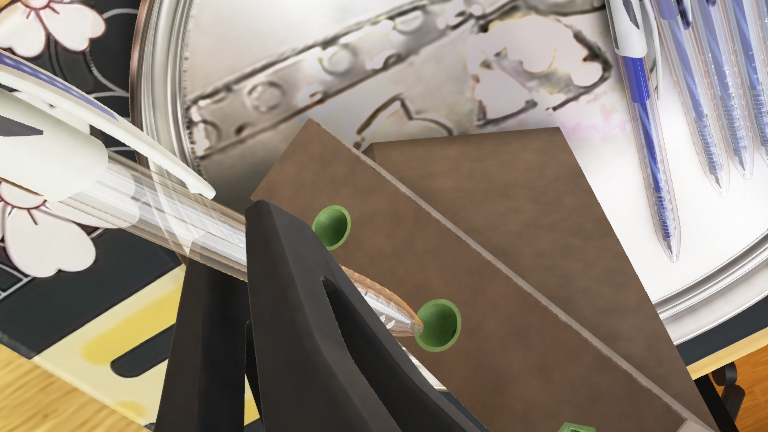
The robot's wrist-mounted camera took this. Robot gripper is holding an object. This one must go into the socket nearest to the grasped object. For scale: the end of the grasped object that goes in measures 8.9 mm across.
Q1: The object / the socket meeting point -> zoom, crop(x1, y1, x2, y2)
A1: crop(310, 210, 490, 390)
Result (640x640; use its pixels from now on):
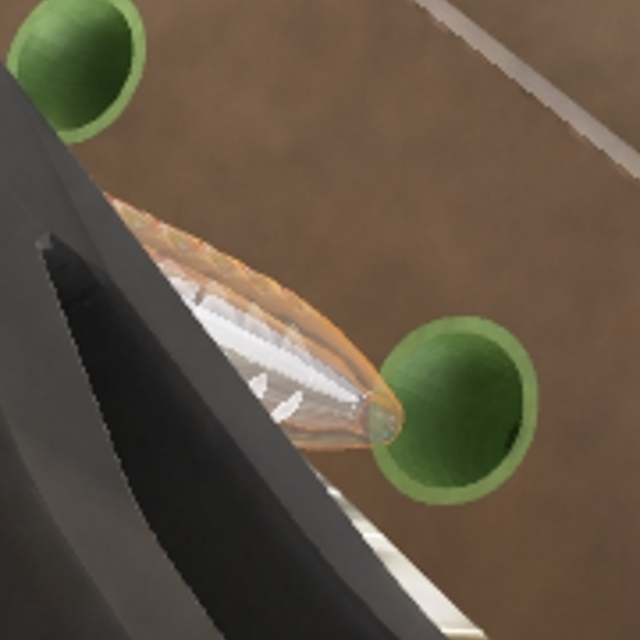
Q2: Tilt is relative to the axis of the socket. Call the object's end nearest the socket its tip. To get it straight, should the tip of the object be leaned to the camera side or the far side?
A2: Lean it 4° to the camera side.
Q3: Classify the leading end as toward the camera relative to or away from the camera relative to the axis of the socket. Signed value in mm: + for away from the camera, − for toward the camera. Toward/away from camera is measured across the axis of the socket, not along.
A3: 0.6
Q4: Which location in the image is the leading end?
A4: x=377, y=418
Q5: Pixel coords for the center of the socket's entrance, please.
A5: x=452, y=409
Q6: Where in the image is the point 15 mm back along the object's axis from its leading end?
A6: x=270, y=368
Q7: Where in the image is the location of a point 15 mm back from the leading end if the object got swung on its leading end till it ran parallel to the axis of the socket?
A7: x=252, y=364
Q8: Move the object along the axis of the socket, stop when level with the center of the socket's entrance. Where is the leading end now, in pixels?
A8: x=429, y=440
